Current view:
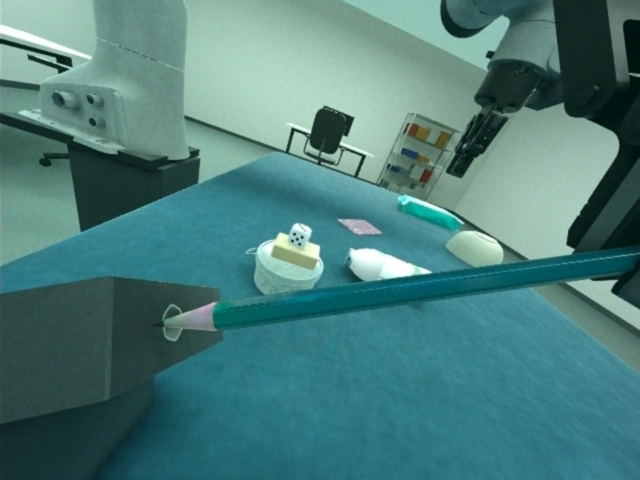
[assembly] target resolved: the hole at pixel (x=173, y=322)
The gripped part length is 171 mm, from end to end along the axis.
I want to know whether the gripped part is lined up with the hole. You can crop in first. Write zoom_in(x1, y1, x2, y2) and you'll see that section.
zoom_in(40, 200, 280, 440)
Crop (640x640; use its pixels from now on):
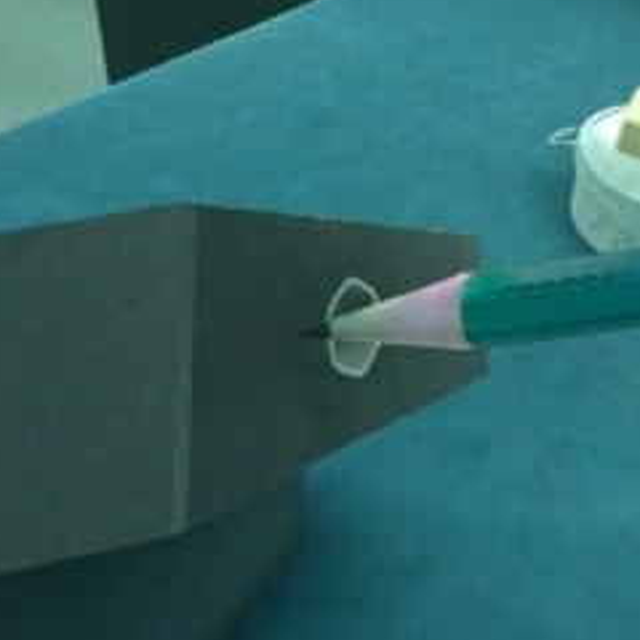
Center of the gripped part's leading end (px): (302, 333)
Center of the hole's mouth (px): (356, 326)
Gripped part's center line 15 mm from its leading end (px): (469, 310)
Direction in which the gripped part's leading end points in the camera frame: [-0.99, 0.11, -0.07]
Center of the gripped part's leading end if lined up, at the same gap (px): (367, 324)
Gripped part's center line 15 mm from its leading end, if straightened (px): (470, 300)
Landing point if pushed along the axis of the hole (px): (288, 335)
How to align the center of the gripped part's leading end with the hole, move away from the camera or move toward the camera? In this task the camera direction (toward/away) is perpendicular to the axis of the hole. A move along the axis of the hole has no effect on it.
Away
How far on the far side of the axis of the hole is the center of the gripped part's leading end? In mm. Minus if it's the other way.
-11
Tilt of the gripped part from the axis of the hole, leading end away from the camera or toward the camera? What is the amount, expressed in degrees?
1° away
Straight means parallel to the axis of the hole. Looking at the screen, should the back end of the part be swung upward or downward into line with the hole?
upward
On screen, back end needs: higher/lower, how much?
Higher, 3°
